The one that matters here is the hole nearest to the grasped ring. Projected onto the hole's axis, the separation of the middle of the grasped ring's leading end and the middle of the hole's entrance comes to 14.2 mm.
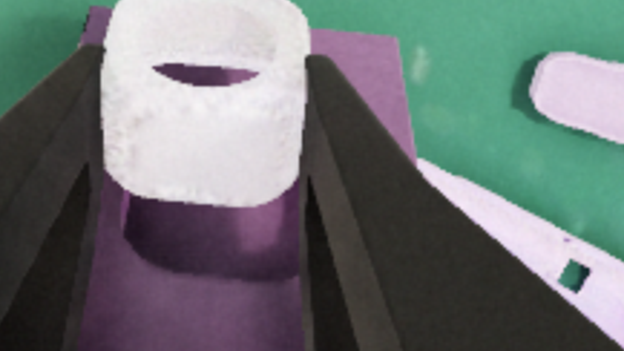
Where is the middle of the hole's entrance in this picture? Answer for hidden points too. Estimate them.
(224, 189)

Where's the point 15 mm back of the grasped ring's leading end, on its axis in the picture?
(207, 40)

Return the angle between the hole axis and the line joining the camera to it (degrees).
40°

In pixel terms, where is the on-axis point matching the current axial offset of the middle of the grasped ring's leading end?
(232, 120)

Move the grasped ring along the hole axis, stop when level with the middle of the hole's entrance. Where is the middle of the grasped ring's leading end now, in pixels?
(197, 194)

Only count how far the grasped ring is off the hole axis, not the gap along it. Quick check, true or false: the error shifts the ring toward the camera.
True

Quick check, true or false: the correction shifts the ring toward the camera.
False

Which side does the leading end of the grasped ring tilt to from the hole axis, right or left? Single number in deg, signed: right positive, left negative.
2
